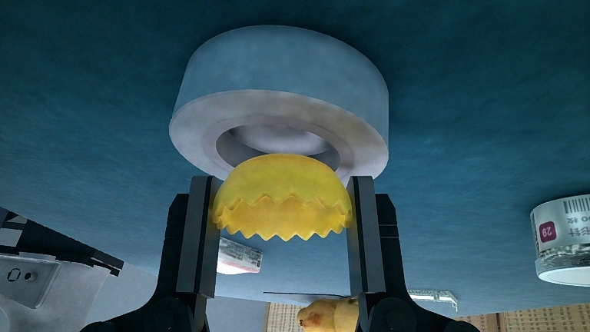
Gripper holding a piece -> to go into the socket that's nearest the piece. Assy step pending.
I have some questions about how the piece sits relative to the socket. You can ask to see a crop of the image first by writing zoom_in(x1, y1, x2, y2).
zoom_in(160, 80, 390, 310)
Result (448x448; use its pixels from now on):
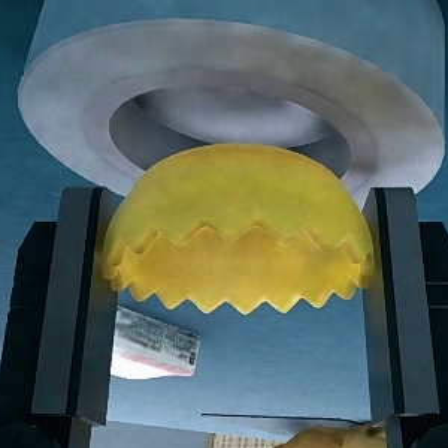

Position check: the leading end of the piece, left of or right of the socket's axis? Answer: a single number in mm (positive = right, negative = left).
2.5

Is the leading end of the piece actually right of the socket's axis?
Yes

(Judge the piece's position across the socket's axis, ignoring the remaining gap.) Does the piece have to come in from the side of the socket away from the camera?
No

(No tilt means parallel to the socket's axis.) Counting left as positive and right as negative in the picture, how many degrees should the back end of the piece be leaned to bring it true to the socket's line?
7°

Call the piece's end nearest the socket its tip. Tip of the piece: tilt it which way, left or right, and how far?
7° to the right

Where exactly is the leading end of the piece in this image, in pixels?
(240, 174)

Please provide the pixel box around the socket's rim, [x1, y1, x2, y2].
[108, 85, 351, 199]

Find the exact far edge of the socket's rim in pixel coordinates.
(224, 196)

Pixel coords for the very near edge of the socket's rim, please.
(237, 87)

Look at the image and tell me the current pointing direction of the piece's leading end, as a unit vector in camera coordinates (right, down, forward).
[0.00, -0.91, 0.42]

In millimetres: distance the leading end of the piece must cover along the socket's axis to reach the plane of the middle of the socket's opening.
5.9 mm

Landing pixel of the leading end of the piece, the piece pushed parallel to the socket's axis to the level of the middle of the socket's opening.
(244, 146)
